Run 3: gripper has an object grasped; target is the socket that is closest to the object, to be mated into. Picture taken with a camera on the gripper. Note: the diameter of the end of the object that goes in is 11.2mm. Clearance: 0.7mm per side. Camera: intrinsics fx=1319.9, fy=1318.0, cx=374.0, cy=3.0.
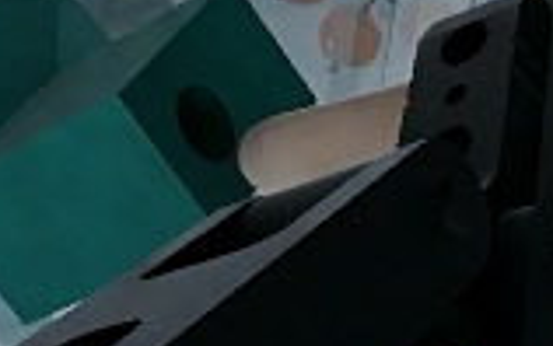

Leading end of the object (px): (248, 161)
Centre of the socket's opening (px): (206, 122)
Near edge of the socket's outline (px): (182, 133)
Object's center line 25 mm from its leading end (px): (377, 130)
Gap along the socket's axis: 3.4 mm
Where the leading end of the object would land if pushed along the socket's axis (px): (232, 169)
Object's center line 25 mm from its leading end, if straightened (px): (379, 100)

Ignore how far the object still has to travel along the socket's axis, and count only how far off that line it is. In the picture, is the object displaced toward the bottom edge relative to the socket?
Yes

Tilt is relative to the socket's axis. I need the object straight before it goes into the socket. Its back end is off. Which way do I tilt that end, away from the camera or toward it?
Away from the camera.

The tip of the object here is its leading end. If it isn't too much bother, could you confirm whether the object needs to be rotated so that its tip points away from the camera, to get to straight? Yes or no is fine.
No

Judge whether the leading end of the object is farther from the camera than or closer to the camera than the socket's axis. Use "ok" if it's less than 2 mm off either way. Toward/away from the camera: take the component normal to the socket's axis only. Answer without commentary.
ok

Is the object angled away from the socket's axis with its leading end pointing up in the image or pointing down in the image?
Up
